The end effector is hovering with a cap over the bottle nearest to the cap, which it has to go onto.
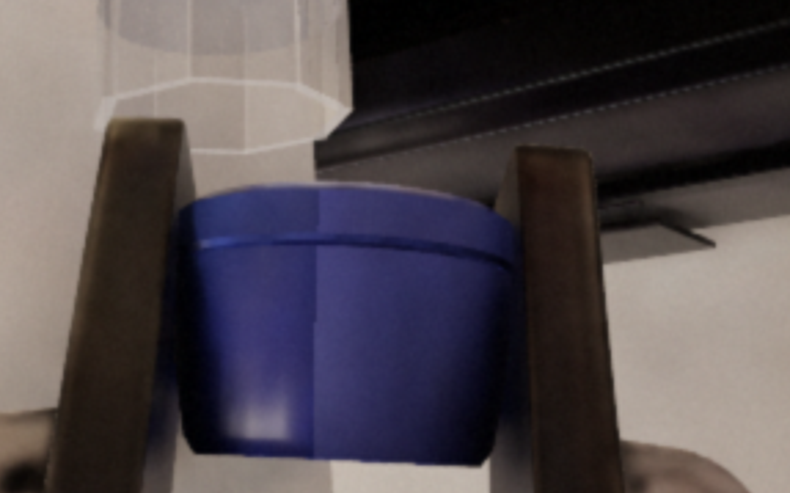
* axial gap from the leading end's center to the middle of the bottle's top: 11.0 mm

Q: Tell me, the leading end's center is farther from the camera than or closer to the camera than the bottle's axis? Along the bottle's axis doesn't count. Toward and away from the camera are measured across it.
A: closer
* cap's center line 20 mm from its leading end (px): (337, 442)

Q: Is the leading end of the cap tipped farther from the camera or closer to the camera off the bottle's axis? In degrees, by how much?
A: closer, 1 degree

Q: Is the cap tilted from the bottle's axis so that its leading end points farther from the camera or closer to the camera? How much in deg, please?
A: closer, 1 degree
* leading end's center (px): (345, 218)

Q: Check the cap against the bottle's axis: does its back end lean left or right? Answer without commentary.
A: left

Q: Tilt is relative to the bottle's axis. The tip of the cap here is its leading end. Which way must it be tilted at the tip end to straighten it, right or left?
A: left
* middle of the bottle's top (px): (222, 119)
